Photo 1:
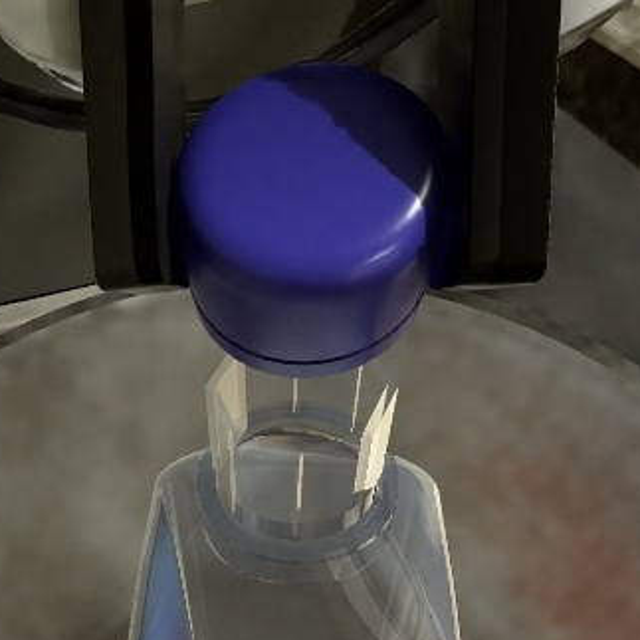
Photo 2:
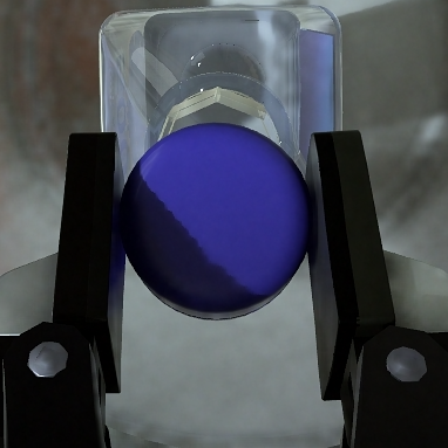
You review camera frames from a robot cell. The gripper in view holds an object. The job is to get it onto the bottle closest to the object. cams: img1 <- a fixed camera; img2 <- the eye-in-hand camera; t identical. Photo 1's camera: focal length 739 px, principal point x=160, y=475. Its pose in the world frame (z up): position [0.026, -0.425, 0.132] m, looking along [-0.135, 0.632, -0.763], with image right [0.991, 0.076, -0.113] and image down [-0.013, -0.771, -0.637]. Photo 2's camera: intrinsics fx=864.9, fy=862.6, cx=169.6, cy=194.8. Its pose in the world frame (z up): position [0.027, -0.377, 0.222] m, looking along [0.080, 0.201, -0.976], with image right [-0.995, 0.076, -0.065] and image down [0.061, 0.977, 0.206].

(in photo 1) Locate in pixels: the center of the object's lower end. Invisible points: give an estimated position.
x=305, y=272
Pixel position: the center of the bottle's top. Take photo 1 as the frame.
x=299, y=386
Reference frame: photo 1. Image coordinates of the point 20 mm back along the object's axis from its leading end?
x=308, y=172
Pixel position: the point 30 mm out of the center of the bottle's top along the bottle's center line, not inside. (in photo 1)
x=308, y=183
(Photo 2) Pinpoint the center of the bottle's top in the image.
x=217, y=163
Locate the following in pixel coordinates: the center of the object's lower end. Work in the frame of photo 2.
x=215, y=232
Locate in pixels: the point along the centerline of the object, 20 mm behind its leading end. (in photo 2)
x=215, y=214
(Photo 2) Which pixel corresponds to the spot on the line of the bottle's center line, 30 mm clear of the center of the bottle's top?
x=215, y=195
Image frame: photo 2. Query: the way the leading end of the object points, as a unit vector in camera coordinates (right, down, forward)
[0.05, 0.18, 0.98]
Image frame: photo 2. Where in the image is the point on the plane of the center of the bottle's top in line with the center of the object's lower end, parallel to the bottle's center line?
x=216, y=218
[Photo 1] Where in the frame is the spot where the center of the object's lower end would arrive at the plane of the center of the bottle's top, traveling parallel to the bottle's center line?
x=303, y=335
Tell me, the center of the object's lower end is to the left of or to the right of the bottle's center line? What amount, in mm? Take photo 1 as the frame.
0 mm
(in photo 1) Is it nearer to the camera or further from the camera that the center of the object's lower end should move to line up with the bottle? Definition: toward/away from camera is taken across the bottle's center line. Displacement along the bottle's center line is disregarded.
Nearer
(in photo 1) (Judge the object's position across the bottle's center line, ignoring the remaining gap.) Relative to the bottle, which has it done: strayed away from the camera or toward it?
away
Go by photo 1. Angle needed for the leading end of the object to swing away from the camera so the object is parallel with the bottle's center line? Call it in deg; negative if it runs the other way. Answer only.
-22.5
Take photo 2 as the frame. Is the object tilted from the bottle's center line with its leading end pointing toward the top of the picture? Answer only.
No
